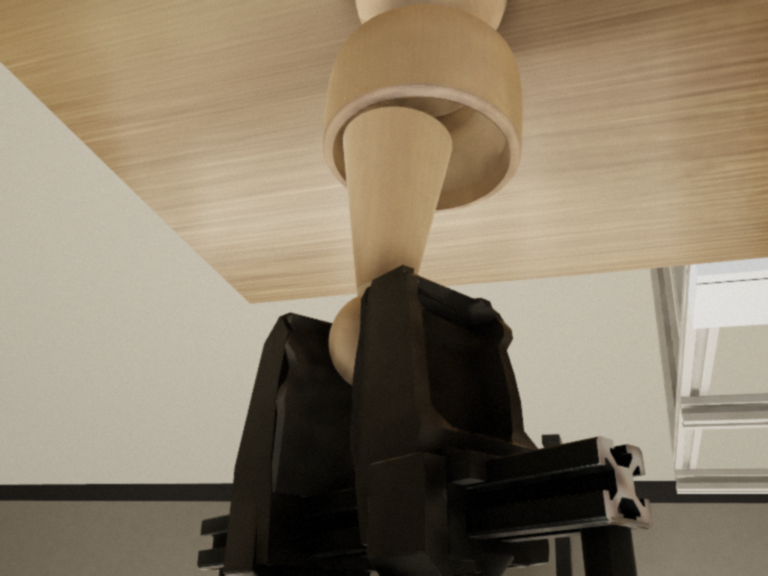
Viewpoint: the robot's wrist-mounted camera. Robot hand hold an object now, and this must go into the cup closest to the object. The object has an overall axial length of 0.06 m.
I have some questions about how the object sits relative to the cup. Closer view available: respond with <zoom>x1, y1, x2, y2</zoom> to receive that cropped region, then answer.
<zoom>190, 0, 640, 450</zoom>
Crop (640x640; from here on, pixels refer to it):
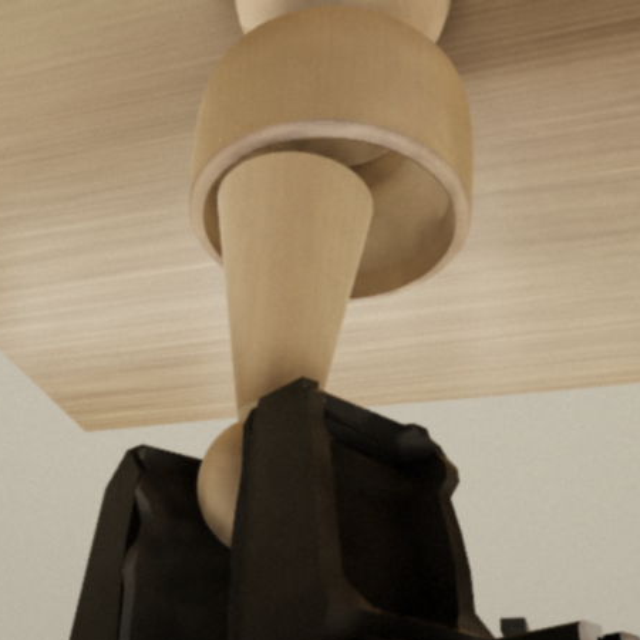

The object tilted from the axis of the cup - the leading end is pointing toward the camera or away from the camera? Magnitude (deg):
1° toward

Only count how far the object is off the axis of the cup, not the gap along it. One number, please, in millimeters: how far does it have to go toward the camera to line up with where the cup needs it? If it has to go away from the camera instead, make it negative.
-8.3 mm

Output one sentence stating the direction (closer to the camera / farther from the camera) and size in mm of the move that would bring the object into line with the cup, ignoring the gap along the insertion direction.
Move it 8.3 mm farther from the camera.

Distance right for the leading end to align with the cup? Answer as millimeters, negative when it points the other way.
5.7

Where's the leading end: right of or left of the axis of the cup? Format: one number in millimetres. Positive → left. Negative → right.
5.7
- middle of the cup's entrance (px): [328, 225]
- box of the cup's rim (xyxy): [204, 135, 455, 297]
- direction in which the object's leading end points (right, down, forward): [0.08, -0.88, 0.47]
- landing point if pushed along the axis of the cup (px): [296, 190]
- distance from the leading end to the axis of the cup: 10.1 mm
